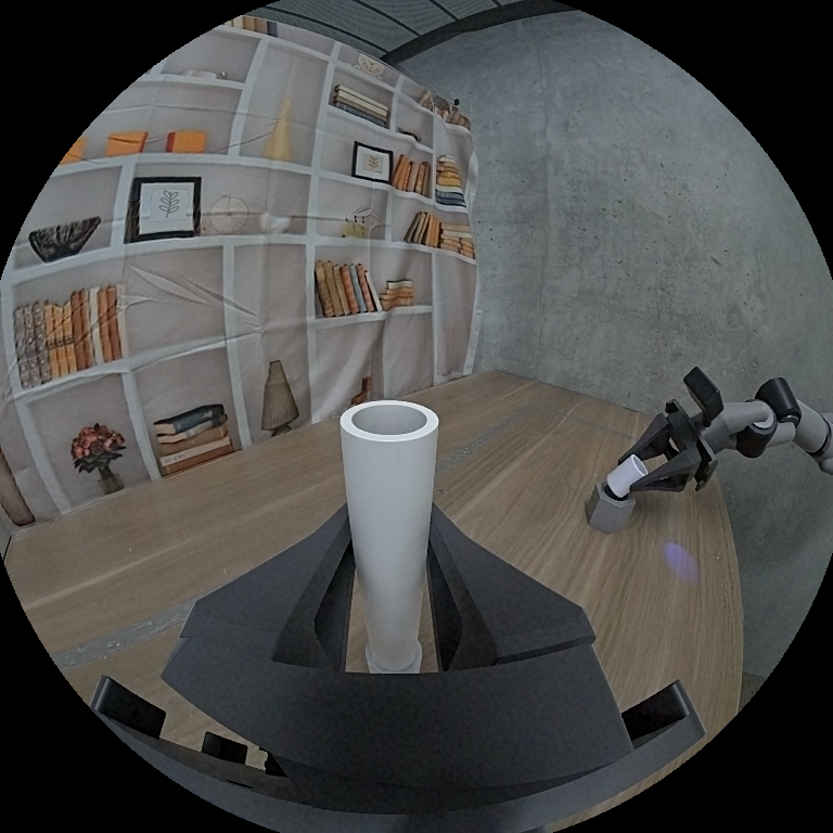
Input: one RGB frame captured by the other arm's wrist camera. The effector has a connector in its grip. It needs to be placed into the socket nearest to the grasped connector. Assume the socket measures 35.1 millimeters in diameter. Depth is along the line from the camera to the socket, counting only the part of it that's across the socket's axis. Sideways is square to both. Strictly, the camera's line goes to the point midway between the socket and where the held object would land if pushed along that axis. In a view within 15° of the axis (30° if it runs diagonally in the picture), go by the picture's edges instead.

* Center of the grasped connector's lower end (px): (614,486)
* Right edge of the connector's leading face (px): (622,496)
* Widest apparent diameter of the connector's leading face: 26 px
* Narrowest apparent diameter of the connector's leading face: 10 px
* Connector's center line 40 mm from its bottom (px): (638,466)
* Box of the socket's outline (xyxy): [603, 484, 628, 501]
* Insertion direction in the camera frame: [-0.04, 0.92, 0.40]
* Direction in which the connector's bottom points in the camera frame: [-0.41, 0.66, 0.63]
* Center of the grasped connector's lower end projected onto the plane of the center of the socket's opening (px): (611,493)
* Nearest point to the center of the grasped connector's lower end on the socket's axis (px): (619,485)
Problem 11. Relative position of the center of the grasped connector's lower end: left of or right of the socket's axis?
Left
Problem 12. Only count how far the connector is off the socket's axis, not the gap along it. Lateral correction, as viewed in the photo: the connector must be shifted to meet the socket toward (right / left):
Right
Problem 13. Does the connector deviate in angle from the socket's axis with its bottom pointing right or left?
Left
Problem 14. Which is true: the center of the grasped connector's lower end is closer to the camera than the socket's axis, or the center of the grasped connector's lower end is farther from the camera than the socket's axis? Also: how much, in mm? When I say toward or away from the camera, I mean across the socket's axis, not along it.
Can't tell exactly from this view: somewhere between 11 mm closer and 1 mm farther. A closer look or another angle would help.
